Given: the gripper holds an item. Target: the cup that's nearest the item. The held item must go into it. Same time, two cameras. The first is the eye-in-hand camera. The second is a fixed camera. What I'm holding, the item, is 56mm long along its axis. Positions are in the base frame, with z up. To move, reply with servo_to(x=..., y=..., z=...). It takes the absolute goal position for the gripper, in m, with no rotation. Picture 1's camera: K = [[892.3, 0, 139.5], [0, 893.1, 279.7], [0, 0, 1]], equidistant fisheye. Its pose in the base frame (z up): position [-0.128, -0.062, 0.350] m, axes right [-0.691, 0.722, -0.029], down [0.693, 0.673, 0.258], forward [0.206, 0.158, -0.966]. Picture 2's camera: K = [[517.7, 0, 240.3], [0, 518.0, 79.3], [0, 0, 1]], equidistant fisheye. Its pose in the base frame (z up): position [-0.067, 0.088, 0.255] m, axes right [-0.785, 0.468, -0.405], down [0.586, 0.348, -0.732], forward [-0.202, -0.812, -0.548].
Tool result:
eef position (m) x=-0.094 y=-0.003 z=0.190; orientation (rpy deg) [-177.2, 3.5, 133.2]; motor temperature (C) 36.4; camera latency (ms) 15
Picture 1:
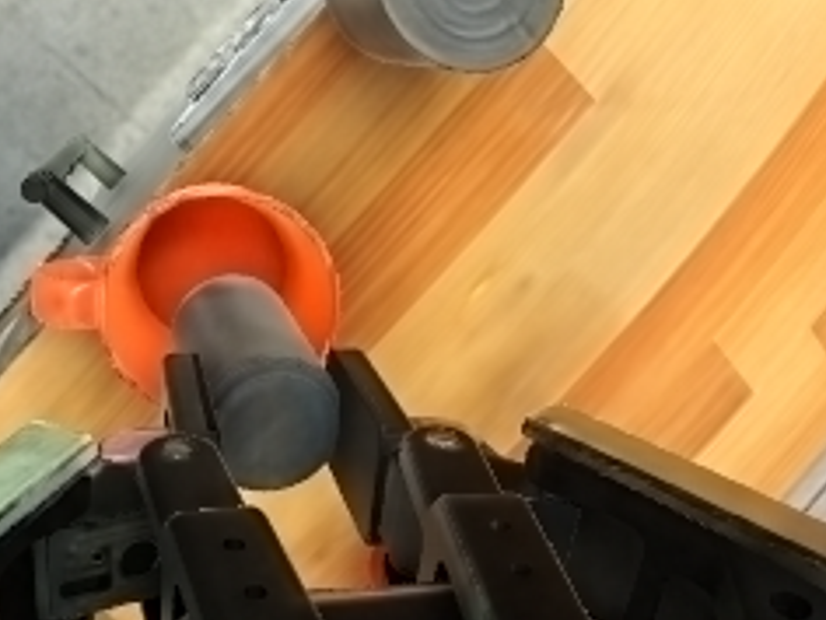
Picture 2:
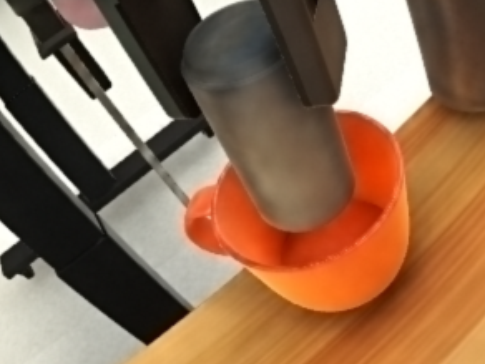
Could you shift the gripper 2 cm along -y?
servo_to(x=-0.094, y=-0.023, z=0.190)
